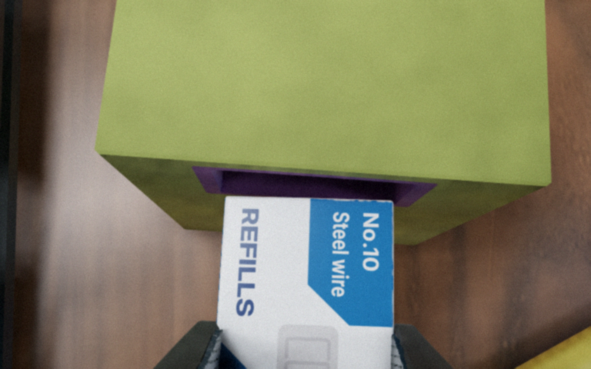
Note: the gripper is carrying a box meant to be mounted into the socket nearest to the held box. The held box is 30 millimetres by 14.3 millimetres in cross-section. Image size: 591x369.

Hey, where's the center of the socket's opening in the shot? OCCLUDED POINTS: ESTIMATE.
(311, 188)
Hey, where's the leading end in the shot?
(309, 205)
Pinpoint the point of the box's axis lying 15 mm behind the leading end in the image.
(306, 285)
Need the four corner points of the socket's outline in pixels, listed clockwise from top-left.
(210, 169), (418, 184), (394, 204), (221, 192)
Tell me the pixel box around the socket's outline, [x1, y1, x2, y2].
[210, 169, 418, 204]
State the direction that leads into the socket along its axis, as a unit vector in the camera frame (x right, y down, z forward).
[0.06, -0.97, 0.22]
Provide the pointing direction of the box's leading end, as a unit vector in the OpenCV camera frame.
[0.04, -0.97, 0.23]
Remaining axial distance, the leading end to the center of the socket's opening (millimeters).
2.4 mm
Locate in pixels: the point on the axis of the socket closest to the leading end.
(310, 201)
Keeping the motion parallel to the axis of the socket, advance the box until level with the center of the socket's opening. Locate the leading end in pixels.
(309, 192)
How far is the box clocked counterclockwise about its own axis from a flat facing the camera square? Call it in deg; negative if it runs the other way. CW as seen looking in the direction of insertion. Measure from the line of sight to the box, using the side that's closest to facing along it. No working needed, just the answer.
+1.1
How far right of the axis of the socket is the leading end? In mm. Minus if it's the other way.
-0.2
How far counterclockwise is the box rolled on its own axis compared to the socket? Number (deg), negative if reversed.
+4.3
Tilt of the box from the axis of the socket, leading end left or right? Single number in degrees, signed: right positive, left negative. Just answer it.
-1.6
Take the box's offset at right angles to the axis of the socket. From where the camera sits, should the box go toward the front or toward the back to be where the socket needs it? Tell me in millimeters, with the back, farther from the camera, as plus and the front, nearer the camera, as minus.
-3.8 mm
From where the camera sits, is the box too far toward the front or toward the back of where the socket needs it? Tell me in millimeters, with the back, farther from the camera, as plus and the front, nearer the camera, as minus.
+3.8 mm
